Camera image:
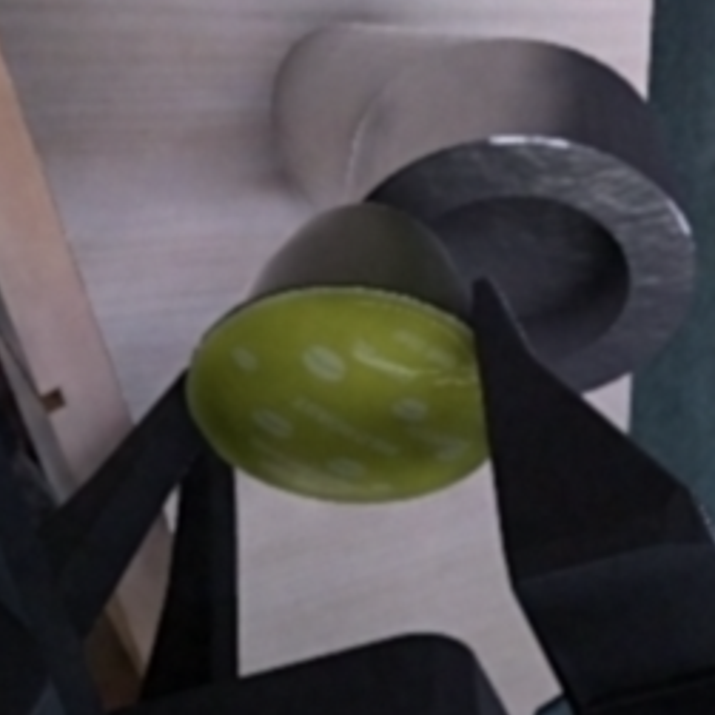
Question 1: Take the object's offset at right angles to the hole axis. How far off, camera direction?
6.3 mm too close to the camera.

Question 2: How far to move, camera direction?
6.3 mm away from the camera.

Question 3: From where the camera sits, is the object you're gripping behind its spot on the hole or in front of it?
In front

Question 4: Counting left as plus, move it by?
-28.8 mm

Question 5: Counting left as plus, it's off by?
28.8 mm

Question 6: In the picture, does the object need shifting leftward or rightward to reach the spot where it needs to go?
It needs shifting rightward.
